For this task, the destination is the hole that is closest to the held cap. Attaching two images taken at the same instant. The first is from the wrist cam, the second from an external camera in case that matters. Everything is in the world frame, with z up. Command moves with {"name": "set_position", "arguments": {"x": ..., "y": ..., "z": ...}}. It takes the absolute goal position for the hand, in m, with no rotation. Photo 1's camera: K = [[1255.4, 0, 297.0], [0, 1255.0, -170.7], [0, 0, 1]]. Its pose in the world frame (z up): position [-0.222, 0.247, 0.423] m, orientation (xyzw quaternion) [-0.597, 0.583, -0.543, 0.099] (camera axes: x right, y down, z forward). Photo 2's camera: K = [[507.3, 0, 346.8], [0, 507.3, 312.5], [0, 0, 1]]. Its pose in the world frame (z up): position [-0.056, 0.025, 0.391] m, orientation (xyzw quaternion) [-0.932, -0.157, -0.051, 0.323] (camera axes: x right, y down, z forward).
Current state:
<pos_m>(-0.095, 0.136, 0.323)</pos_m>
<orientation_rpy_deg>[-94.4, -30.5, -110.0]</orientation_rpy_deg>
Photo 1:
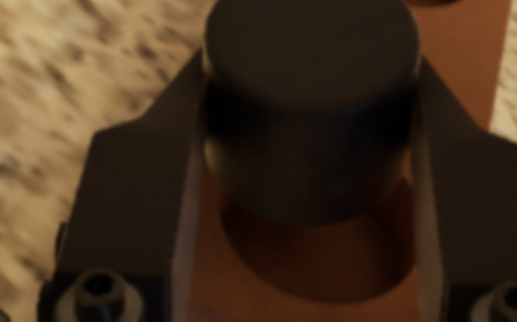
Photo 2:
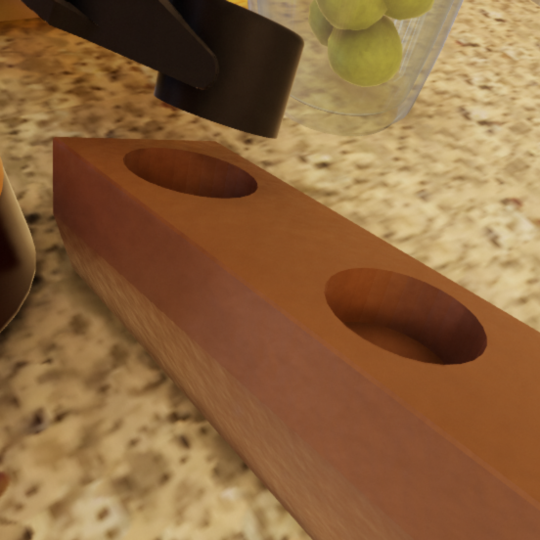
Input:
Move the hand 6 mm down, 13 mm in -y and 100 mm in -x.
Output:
{"name": "set_position", "arguments": {"x": -0.195, "y": 0.123, "z": 0.317}}

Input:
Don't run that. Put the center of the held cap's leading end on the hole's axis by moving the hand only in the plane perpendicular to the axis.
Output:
{"name": "set_position", "arguments": {"x": -0.097, "y": 0.132, "z": 0.325}}
